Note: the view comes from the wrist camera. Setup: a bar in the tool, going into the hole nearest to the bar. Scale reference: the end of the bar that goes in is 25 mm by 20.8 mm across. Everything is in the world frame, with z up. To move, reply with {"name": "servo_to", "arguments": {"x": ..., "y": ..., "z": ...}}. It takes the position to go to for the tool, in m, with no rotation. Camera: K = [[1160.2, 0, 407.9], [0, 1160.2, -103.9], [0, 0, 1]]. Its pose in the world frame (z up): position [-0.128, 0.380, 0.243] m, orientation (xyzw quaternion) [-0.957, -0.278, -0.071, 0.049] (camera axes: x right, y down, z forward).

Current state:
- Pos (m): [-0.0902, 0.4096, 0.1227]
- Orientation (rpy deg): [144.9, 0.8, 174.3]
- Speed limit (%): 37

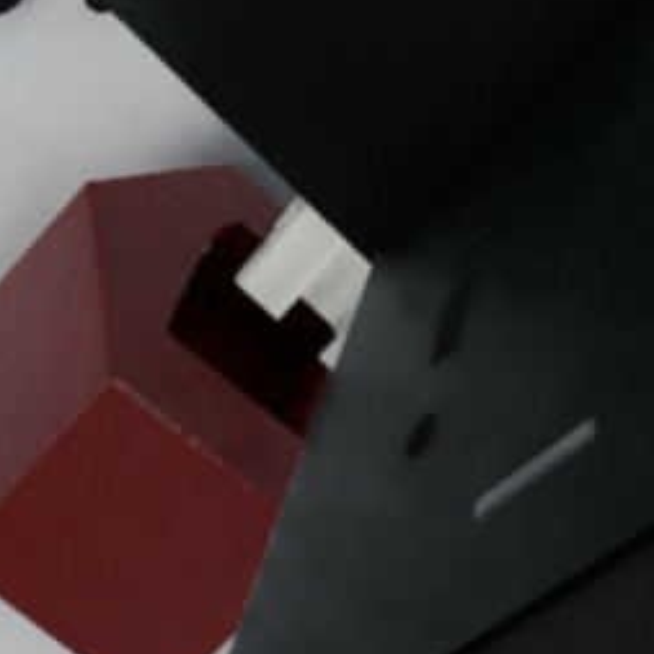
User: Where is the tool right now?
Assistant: [-0.0902, 0.4096, 0.1227]
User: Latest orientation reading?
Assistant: [144.9, 0.8, 174.3]
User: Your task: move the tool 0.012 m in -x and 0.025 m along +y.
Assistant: {"name": "servo_to", "arguments": {"x": -0.1022, "y": 0.4346, "z": 0.1227}}
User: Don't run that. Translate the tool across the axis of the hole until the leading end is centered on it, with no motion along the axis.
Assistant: {"name": "servo_to", "arguments": {"x": -0.0919, "y": 0.4109, "z": 0.1201}}
